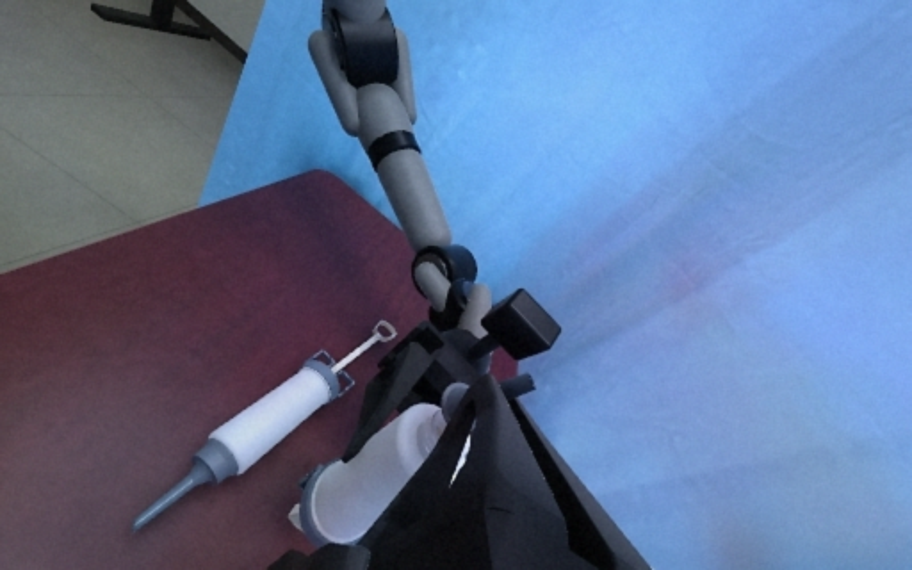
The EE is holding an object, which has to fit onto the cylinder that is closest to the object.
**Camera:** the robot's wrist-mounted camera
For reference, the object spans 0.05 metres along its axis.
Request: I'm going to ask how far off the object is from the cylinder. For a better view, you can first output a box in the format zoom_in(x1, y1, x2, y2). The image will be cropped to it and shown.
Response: zoom_in(380, 300, 570, 490)
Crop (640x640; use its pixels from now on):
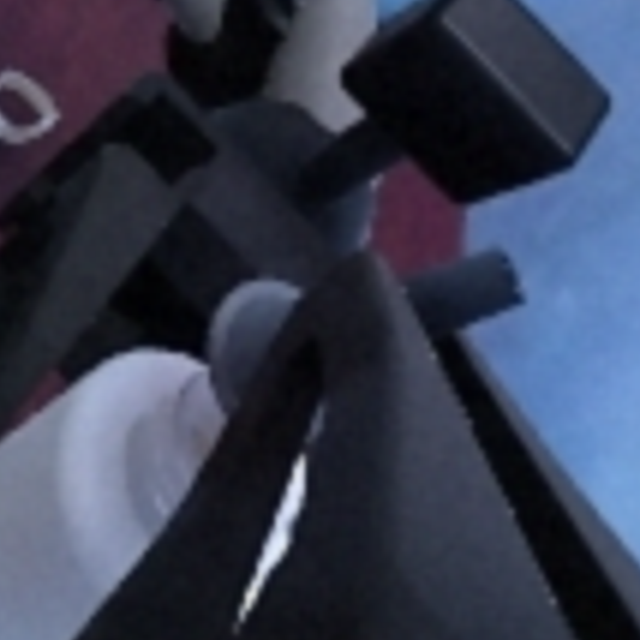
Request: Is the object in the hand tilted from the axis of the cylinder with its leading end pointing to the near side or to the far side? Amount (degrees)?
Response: 12° to the far side
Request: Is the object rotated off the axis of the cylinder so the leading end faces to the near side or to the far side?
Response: Far side
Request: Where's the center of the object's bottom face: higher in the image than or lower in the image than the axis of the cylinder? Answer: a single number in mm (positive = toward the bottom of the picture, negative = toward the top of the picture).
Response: -7.6
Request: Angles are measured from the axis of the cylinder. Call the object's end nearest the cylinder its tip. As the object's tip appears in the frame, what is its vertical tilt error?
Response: Tip tilted up
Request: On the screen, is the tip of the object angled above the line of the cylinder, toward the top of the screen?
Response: Yes
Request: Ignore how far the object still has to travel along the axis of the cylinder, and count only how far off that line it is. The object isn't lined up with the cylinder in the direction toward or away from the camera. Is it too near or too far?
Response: Too near
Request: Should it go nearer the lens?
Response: No
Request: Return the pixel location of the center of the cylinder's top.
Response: [244, 446]
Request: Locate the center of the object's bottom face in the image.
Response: [273, 361]
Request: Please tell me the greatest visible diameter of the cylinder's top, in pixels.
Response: 182
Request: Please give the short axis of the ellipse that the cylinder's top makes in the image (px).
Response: 121
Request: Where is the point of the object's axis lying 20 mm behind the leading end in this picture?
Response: [361, 329]
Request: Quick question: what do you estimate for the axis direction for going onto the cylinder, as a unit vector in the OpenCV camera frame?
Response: [-0.63, 0.60, 0.48]
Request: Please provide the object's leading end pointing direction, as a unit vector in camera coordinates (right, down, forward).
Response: [-0.56, 0.47, 0.68]
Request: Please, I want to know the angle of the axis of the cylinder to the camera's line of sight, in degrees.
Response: 46
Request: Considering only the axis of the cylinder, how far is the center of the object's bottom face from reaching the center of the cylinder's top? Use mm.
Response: 14.5 mm
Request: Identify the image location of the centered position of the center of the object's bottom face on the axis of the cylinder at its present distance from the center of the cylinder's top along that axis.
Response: [308, 406]
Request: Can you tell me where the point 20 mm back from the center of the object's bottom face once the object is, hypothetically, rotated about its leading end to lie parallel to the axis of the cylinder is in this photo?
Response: [369, 299]
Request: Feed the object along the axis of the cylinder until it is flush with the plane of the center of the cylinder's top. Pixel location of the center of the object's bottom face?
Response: [210, 402]
